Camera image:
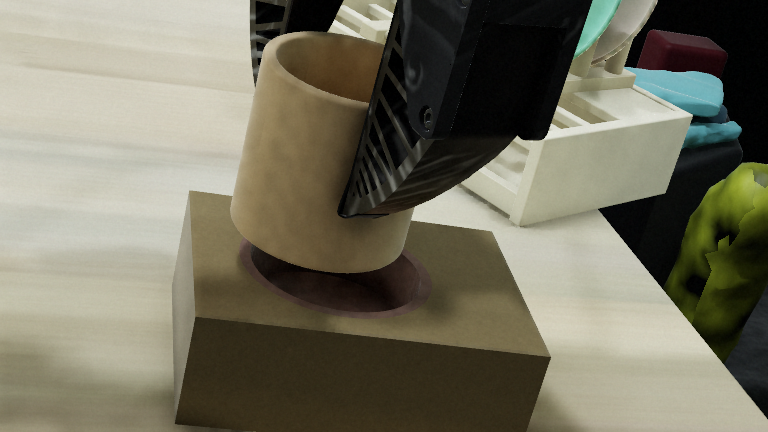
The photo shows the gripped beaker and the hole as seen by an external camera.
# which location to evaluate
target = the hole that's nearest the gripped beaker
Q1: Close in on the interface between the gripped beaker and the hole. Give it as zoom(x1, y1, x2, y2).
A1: zoom(50, 0, 460, 410)
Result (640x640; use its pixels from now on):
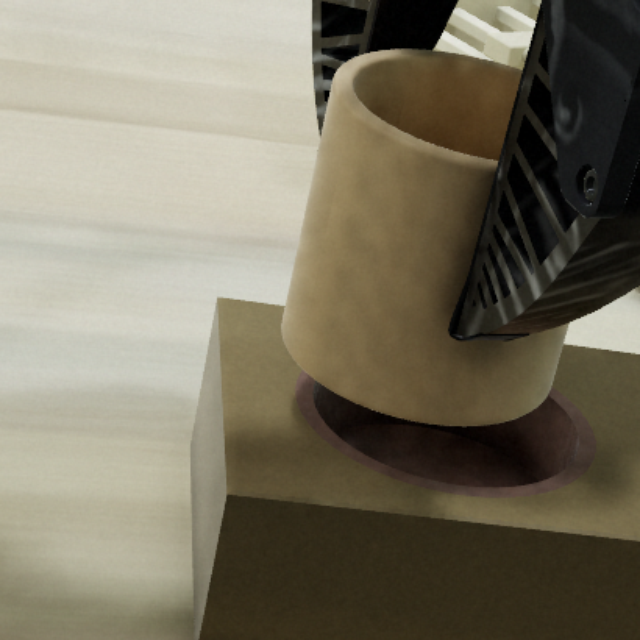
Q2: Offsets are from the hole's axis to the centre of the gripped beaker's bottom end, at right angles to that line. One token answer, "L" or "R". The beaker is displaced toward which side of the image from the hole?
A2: L
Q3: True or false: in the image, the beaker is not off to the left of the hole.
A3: False
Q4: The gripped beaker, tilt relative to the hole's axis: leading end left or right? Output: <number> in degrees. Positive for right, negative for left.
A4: -0.7
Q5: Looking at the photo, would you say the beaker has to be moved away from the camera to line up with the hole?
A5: Yes
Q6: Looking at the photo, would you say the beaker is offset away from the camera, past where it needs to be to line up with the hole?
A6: No
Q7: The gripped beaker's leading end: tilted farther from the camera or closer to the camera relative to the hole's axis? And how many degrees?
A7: Farther, 1.5°
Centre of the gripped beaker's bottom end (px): [417, 354]
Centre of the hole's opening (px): [447, 414]
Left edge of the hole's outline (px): [314, 383]
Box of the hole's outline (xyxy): [312, 348, 578, 487]
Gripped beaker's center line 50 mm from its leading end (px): [470, 138]
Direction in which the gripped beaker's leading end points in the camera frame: [-0.23, 0.86, 0.45]
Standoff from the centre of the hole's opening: 17 mm
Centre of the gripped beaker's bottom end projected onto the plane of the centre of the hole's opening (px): [401, 423]
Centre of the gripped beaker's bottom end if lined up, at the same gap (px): [463, 345]
